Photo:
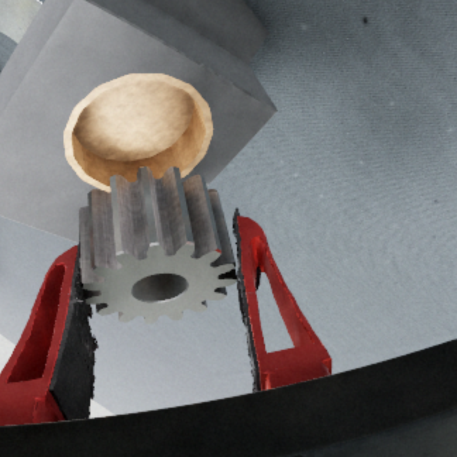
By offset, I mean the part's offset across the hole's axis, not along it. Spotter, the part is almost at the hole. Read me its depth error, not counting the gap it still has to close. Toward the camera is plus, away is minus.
-7.3 mm
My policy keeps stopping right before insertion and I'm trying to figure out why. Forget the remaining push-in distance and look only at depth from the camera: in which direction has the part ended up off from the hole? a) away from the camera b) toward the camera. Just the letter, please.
a
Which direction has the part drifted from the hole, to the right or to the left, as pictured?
It has drifted to the left.
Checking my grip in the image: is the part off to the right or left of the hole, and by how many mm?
Left, 2.8 mm
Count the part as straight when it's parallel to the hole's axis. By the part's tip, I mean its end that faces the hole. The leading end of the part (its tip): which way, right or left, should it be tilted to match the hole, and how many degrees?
Left, 5°
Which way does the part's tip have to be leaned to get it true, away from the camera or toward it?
Away
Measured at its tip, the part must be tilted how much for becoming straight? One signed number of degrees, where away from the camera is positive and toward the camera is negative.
+5°
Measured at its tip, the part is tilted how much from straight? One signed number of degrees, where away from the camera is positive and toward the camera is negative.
-5°
